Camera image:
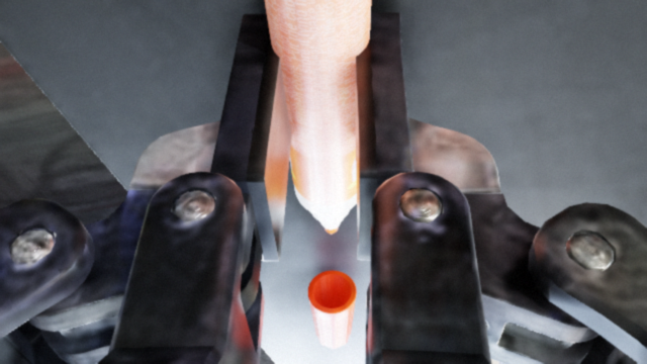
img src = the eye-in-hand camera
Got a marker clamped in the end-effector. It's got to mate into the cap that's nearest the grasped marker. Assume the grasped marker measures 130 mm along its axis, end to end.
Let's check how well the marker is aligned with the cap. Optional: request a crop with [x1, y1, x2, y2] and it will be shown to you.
[170, 70, 420, 320]
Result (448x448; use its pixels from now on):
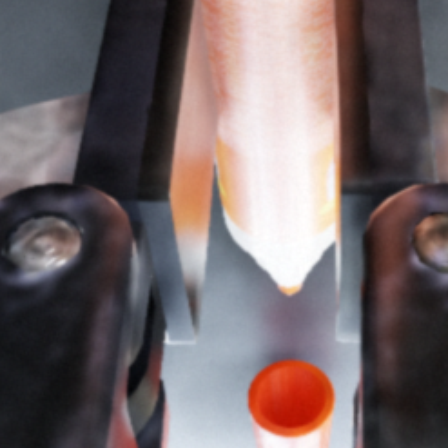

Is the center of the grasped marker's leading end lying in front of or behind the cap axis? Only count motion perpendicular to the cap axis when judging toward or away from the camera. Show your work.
Leading end at [290, 291], cap at [291, 396]
Gap along the axis ≈ 23.1 mm
Pushed straight in, it lands at [292, 372]
Its miss has a component of 24.5 px away from the viewer
Scale that way ≈ 5.31 px/mm
Offset = 24.5 / 5.31 = 4.6 mm
Final answer: behind

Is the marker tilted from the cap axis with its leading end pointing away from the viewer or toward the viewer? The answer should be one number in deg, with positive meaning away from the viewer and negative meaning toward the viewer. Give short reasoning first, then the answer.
If it were straight, the marker would be seen about 35° from end-on
It's seen about 25° from end-on
Its rear end leans 35 - 25 = 10° toward the viewer, so its leading end points away from the viewer
Final answer: +10

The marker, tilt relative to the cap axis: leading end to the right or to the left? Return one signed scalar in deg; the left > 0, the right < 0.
-1

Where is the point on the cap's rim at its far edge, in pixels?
[290, 366]

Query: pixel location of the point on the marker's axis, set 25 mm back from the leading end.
[285, 209]

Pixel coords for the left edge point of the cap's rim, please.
[256, 397]

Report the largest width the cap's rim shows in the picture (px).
69

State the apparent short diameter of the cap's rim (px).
60

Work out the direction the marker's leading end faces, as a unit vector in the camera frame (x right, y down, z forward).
[0.04, 0.50, 0.87]

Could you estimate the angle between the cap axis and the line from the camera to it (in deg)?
30

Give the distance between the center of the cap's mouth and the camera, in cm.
18.0 cm

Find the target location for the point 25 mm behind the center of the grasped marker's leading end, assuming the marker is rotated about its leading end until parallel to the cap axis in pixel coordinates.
[286, 181]

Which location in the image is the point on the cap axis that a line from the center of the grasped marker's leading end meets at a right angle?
[288, 317]
